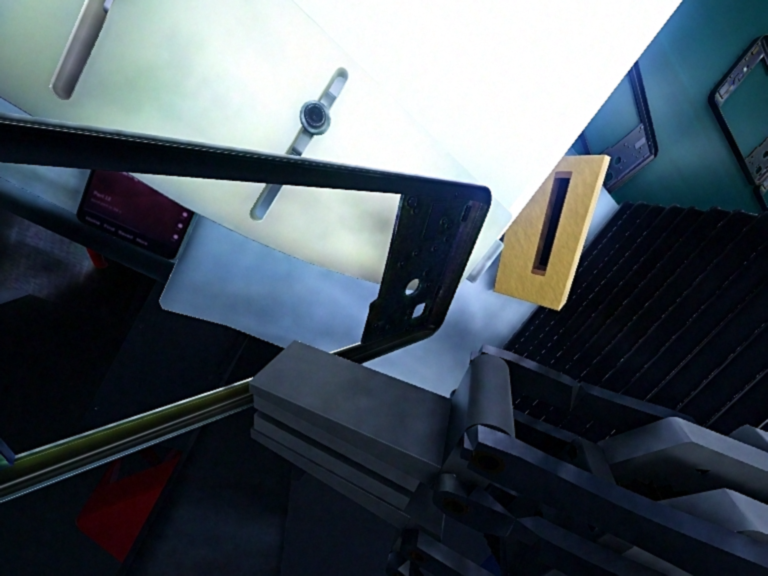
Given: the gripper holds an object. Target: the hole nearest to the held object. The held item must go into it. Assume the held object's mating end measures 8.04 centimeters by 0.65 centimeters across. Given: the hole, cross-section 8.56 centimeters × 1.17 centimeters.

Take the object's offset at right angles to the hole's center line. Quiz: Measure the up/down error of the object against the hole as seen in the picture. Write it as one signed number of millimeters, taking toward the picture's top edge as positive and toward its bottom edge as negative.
-3.0 mm
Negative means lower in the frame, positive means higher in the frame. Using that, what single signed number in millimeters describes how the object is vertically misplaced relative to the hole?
-3.0 mm
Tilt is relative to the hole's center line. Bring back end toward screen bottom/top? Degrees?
Toward screen bottom, 4°
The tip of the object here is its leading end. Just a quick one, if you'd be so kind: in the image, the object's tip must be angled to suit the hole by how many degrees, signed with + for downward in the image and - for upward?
-4°
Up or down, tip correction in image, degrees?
Up 4°
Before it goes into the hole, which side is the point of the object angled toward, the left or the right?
It's angled toward the right.
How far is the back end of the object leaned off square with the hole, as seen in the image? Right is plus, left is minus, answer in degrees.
-8°
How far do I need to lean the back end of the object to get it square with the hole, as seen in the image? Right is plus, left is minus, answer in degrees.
8°
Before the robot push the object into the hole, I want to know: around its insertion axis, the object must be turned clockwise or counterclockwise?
Counterclockwise
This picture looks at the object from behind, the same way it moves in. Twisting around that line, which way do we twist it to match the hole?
Counterclockwise.
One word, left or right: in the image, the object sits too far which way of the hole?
right
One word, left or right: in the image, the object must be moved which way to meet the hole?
left
